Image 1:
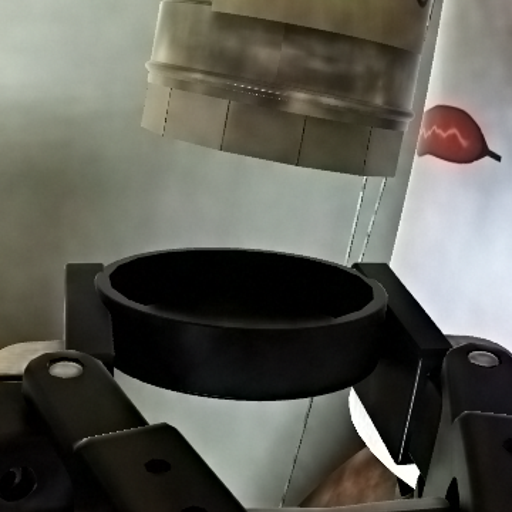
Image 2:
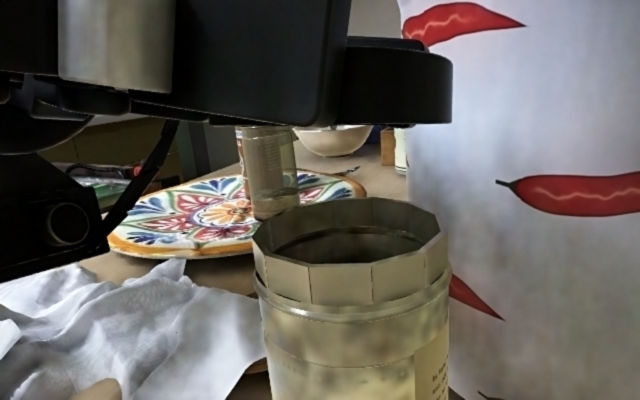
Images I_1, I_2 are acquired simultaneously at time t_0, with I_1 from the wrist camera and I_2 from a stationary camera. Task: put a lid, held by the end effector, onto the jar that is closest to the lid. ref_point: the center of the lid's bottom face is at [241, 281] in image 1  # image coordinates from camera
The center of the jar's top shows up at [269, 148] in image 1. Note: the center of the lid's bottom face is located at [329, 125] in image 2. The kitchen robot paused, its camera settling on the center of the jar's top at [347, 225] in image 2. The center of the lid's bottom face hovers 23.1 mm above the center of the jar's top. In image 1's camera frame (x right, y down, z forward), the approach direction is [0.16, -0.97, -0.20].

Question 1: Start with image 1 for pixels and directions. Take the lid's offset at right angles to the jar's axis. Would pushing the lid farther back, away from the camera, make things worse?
No
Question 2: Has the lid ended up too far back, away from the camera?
No
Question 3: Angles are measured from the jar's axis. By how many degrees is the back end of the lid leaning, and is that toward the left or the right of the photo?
7.6°, toward the right.
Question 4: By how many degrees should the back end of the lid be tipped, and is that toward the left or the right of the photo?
7.6°, toward the left.
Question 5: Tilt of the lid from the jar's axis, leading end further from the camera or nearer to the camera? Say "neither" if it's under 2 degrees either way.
nearer
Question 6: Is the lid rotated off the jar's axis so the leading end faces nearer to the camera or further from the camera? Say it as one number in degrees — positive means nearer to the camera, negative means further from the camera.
2.6
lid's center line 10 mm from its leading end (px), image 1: [237, 337]
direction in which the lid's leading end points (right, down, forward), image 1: [0.02, -0.98, -0.22]
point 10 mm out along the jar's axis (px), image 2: [344, 183]
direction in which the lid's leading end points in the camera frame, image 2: [0.01, 0.99, 0.17]
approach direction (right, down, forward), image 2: [0.08, 0.95, 0.29]
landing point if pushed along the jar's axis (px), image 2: [337, 225]
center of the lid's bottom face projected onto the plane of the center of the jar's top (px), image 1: [267, 149]
